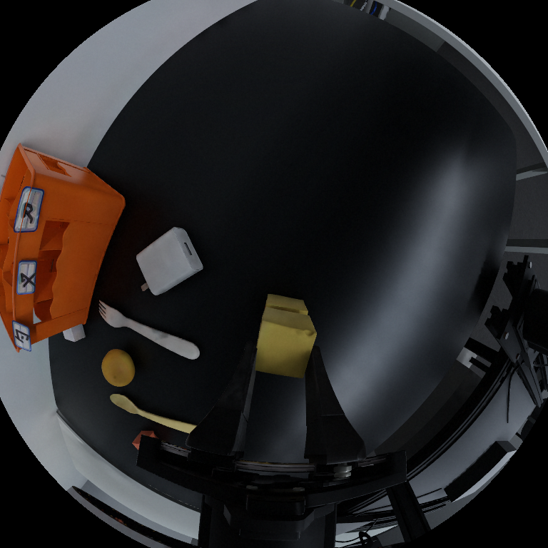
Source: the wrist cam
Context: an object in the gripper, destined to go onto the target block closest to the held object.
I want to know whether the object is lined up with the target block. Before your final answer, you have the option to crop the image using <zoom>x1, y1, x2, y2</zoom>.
<zoom>230, 270, 330, 370</zoom>
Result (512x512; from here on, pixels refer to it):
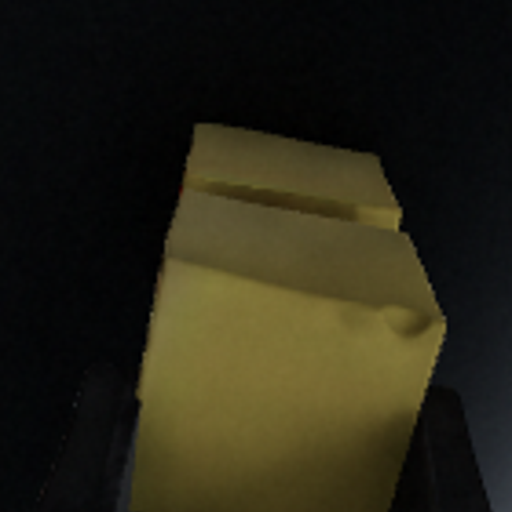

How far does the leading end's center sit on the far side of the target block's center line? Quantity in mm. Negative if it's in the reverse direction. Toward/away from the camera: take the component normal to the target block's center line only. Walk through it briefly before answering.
Leading end at [273, 317], target block at [272, 296]
Gap along the axis ≈ 8.1 mm
Pushed straight on, it lands at [272, 298]
Its miss has a component of 1.9 px farther from the camera
Scale that way ≈ 5.91 px/mm
Offset = 1.9 / 5.91 = 0.3 mm
Final answer: 0.3

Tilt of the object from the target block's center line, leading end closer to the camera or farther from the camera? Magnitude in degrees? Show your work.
Leading end at [273, 317]
30 mm back along its center line: [274, 407]
If it were straight, that would be at [273, 408]
The difference has a component of 1.3 px closer to the camera
At about 7.14 px/mm, that's 1.3 / 7.14 = 0.2 mm
Its rear end leans asin(0.2 / 30) = 0° that way
Final answer: 0 degrees

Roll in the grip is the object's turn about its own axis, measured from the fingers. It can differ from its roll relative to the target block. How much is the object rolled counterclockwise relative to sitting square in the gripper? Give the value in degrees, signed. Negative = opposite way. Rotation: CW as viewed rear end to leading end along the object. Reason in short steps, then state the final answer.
Across its leading end, its midline runs from [160, 296] to [384, 337]
Square in the fingers, that would run from [158, 308] to [386, 325]
So it's rolled about 7° clockwise
Final answer: -7

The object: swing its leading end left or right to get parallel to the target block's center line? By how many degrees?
0 degrees

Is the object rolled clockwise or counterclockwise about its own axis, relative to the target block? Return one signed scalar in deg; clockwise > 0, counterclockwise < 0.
0

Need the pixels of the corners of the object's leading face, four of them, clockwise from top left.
[181, 187], [411, 230], [357, 435], [141, 396]

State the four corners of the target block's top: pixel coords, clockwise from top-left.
[183, 171], [405, 213], [355, 409], [145, 371]

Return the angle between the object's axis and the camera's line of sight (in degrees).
22

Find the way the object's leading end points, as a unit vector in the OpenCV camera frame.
[0.04, -0.10, 0.99]
